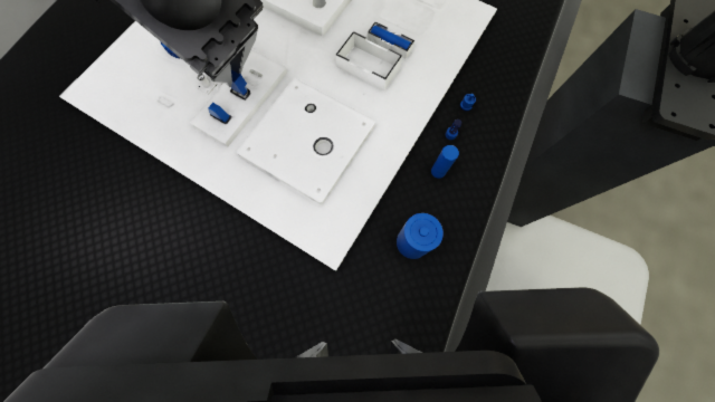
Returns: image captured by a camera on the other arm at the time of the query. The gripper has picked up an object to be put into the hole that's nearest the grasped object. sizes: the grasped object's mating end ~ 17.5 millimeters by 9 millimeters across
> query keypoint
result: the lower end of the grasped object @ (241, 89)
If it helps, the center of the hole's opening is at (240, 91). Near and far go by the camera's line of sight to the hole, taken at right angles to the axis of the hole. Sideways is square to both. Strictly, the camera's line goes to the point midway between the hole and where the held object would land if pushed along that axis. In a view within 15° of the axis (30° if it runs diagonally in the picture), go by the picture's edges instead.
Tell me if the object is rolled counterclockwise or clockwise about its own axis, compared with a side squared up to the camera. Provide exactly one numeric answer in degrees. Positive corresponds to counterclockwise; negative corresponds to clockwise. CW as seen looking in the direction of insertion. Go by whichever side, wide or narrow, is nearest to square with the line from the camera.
23
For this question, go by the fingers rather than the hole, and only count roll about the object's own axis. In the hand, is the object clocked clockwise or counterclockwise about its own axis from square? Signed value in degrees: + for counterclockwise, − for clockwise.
2
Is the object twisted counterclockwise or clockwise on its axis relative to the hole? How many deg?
Clockwise, 1 degree
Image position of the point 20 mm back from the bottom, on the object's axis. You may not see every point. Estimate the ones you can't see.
(232, 77)
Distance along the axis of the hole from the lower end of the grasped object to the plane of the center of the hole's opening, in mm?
4.2 mm
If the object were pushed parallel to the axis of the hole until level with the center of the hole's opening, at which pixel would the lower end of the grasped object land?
(242, 92)
